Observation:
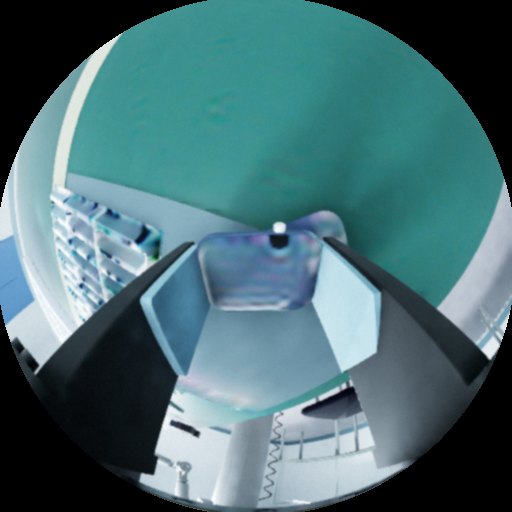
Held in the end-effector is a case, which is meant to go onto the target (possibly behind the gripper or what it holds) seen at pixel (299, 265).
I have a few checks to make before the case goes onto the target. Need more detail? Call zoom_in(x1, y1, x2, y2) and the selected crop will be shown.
zoom_in(130, 140, 430, 440)
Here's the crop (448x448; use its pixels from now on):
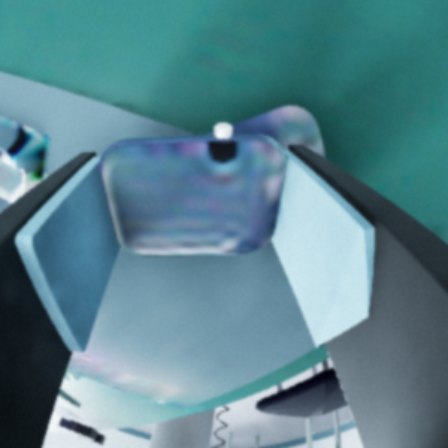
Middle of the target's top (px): (252, 187)
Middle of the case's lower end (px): (193, 191)
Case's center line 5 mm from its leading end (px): (193, 202)
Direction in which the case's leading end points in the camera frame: [0.00, -0.49, 0.87]
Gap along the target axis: 0.009 m
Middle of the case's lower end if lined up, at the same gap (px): (254, 202)
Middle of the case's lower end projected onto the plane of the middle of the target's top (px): (198, 177)
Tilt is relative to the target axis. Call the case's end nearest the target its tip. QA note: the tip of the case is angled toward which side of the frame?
Left
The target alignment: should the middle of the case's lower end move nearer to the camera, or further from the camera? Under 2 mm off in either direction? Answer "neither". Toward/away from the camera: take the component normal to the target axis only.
neither
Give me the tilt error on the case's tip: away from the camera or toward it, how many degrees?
Toward the camera, 5°
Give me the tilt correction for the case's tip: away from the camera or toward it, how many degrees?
Away from the camera, 5°
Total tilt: 11°
